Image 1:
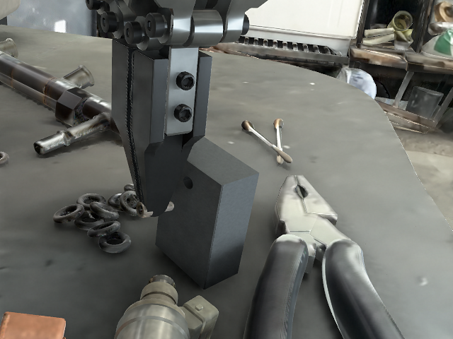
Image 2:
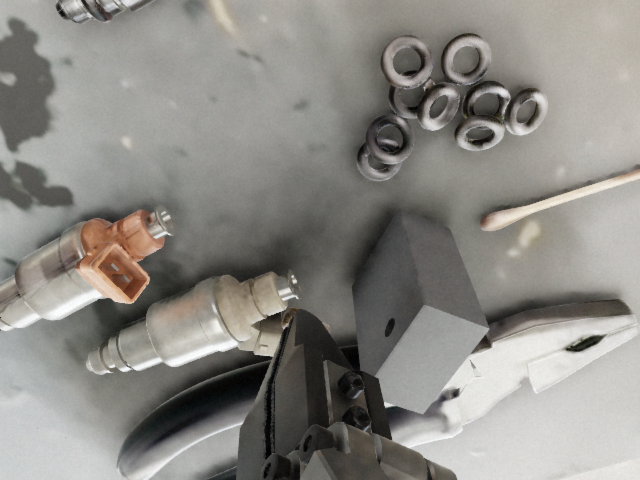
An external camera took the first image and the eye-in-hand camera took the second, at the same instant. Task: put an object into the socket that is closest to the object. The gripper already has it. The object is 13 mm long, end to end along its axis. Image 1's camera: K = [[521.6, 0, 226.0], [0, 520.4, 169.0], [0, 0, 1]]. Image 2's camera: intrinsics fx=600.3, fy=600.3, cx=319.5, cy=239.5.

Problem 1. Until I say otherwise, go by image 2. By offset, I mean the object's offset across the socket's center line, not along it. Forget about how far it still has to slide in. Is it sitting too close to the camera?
No
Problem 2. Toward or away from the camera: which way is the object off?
Away from the camera
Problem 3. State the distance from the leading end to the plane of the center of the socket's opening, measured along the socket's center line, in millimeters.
14.8
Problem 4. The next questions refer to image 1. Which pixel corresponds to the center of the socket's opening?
(188, 182)
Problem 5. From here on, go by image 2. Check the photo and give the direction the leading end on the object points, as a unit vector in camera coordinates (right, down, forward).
[0.84, 0.36, 0.40]
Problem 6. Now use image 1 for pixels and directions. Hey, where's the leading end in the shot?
(172, 205)
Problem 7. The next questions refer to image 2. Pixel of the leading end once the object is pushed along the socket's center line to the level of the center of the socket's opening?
(374, 348)
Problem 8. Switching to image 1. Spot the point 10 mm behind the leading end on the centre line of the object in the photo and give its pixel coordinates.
(148, 208)
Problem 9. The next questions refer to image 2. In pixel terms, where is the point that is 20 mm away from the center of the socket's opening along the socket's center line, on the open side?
(324, 304)
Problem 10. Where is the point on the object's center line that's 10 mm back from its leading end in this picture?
(297, 321)
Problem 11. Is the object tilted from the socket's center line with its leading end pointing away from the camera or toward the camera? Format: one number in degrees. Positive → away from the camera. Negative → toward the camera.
+10.4
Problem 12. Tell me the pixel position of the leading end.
(328, 332)
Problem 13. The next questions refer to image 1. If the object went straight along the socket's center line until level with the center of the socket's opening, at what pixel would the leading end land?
(202, 195)
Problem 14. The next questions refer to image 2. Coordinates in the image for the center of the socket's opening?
(389, 327)
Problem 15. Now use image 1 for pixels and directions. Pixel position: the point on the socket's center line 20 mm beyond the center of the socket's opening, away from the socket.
(146, 196)
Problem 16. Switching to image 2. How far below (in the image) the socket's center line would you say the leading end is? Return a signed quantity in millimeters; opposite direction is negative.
+7.1
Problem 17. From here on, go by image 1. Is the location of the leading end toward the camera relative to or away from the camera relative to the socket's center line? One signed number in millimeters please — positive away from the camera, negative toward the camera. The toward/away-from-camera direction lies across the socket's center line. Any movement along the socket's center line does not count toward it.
-6.6
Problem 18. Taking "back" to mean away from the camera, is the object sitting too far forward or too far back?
too far forward
